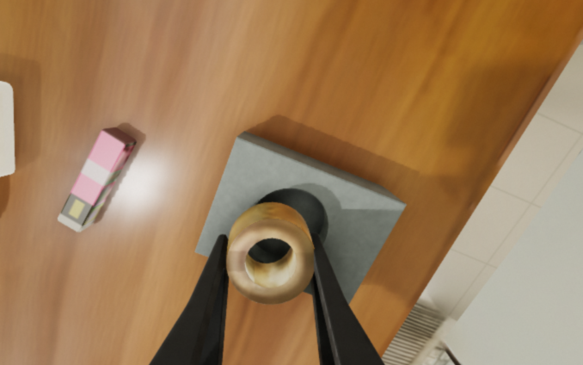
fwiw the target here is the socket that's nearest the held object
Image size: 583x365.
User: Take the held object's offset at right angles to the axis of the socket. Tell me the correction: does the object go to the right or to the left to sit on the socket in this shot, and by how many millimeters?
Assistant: To the right, 10 millimeters
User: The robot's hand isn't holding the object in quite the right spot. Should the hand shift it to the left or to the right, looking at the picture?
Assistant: It should shift it to the right.
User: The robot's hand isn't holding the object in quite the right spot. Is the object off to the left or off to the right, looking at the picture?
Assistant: It's off to the left.
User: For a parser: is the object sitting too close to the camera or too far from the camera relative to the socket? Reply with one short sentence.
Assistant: It is too far from the camera.
